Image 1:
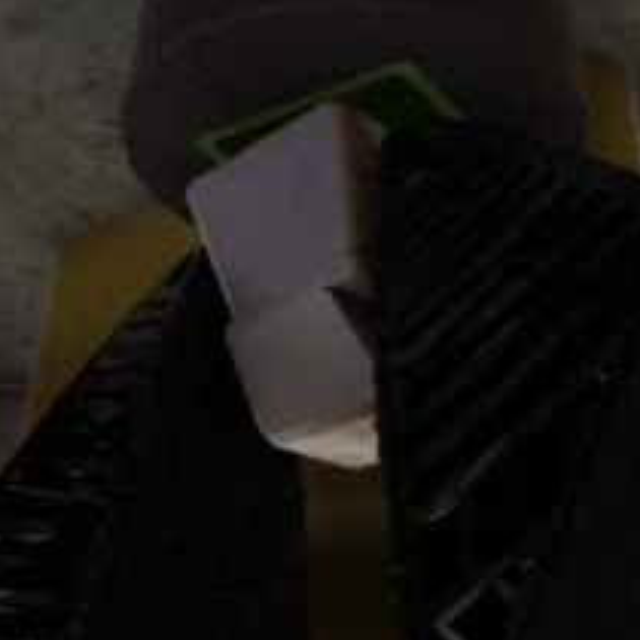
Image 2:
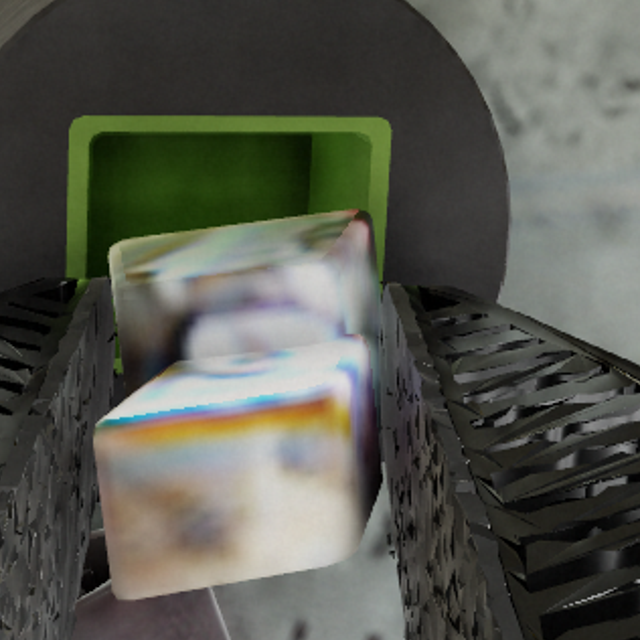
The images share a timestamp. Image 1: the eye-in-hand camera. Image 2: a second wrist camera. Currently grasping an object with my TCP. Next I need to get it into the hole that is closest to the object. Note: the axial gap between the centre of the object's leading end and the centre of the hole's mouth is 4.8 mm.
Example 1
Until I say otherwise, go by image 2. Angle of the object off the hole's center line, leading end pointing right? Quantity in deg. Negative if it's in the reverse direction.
+5

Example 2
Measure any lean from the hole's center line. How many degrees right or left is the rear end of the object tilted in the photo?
5° left.

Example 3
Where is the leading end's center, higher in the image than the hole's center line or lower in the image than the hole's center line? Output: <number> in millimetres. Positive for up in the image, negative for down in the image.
-5.8

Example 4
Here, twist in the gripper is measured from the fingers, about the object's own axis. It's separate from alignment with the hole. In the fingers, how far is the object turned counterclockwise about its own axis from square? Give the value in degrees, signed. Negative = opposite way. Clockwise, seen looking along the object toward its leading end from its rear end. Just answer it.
+7

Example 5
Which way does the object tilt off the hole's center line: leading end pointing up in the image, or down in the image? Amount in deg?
Down, 5°

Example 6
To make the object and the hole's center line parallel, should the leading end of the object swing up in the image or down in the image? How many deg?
Up, 5°

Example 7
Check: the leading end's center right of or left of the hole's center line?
Right

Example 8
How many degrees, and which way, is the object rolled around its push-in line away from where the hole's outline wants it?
8° counterclockwise.

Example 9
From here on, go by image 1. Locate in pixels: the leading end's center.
[313, 168]

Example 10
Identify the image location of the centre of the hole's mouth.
[352, 152]

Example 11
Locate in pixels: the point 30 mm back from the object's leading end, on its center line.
[339, 436]

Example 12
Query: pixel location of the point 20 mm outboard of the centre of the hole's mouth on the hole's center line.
[348, 313]

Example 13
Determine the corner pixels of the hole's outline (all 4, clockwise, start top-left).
[209, 142], [399, 71], [492, 162], [311, 220]

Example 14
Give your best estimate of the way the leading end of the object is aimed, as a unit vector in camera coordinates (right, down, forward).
[-0.09, -0.81, 0.58]

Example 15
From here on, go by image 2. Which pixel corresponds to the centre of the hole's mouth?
[228, 245]

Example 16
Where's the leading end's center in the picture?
[249, 324]

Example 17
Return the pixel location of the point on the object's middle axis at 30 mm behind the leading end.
[310, 427]

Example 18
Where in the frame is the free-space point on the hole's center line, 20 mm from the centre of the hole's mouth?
[283, 312]

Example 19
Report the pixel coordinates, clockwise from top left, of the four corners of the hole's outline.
[89, 131], [372, 132], [359, 352], [83, 359]

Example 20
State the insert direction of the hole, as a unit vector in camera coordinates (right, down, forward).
[-0.18, -0.19, 0.97]

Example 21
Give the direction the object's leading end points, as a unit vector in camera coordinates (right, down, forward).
[-0.09, -0.11, 0.99]

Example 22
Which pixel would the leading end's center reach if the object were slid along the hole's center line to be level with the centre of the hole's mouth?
[238, 308]

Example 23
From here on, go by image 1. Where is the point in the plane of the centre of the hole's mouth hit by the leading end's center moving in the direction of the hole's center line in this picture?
[315, 131]

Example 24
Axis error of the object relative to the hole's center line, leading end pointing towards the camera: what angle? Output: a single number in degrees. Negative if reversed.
+1
